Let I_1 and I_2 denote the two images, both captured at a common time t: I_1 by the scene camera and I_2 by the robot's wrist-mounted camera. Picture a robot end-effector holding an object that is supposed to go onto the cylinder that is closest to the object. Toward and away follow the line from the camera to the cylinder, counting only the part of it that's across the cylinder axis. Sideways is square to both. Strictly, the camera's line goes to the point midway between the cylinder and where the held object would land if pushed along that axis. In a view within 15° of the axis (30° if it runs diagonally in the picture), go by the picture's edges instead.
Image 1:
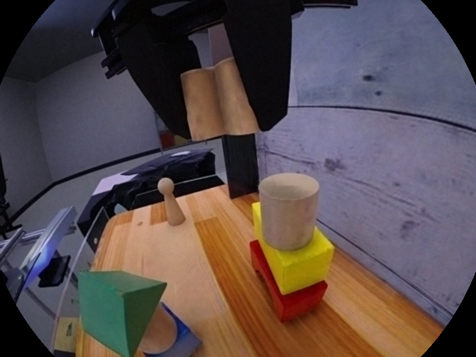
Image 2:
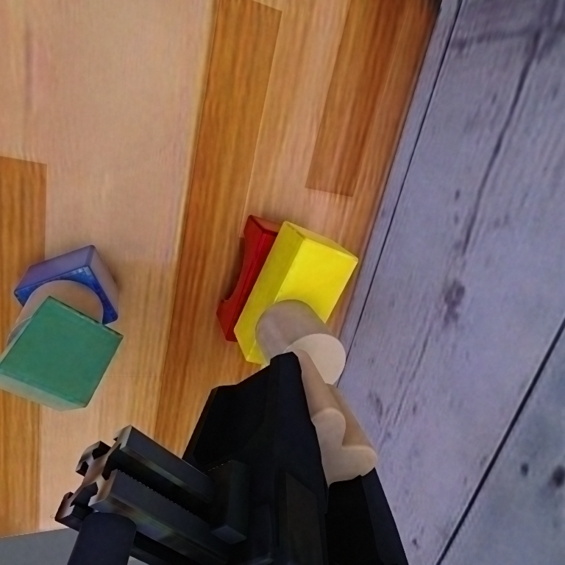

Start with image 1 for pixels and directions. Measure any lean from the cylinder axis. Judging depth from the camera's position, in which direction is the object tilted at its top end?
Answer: Toward the camera's position

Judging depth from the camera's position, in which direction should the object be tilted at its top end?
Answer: Away from the camera's position

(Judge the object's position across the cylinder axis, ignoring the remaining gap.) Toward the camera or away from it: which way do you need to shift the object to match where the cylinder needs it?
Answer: Away

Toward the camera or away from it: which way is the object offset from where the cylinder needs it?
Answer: Toward

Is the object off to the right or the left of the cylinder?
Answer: It's off to the left.

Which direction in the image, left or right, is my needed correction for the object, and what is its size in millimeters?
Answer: Right, 22.1 mm

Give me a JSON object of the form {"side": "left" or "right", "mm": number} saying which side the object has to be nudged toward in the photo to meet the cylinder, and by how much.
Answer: {"side": "right", "mm": 22.1}

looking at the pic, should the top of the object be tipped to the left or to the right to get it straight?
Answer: right

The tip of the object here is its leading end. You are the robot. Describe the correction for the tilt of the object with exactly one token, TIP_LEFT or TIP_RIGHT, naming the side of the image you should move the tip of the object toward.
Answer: TIP_LEFT

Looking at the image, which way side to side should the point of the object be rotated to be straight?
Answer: Left
